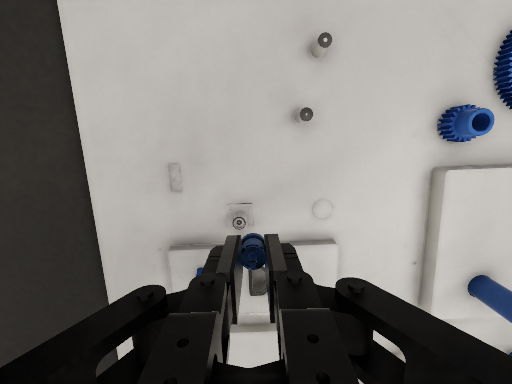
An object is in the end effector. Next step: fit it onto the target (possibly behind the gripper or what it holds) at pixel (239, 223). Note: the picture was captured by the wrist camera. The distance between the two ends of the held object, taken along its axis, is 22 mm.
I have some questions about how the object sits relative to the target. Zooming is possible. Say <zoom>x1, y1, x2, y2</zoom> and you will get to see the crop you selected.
<zoom>210, 200, 310, 300</zoom>
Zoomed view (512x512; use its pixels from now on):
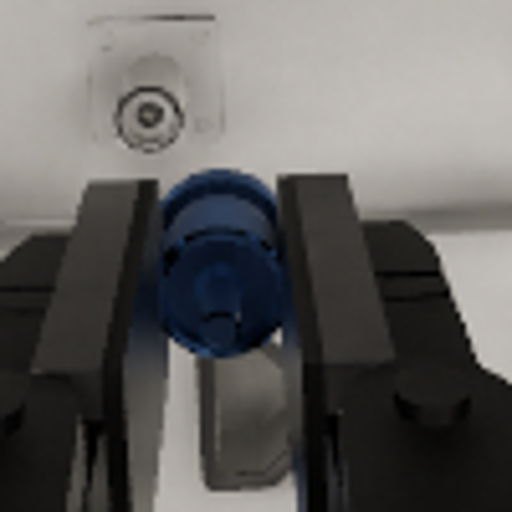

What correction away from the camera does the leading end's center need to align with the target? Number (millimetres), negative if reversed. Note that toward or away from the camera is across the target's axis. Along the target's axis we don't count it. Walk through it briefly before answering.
Leading end at (220,231), target at (148,120)
Gap along the axis ≈ 24.6 mm
Pushed straight on, it lands at (221,151)
Its miss has a component of 24.1 px further from the camera
Scale that way ≈ 7.75 px/mm
Offset = 24.1 / 7.75 = 3.1 mm
Answer: -3.1

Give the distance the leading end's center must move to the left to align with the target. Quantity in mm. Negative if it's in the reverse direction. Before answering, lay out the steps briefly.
Leading end at (220,231), target at (148,120)
Gap along the axis ≈ 24.6 mm
Pushed straight on, it lands at (221,151)
Its miss has a component of 75.4 px to the right
Scale that way ≈ 8.13 px/mm
Offset = 75.4 / 8.13 = 9.3 mm
Answer: 9.3

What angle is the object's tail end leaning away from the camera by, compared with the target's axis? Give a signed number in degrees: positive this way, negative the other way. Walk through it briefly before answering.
If it were straight, the object would be seen about 23° from end-on
It's seen about 23° from end-on
Its tail end leans 23 - 23 = 0°
Answer: 0
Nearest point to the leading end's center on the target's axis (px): (135,195)
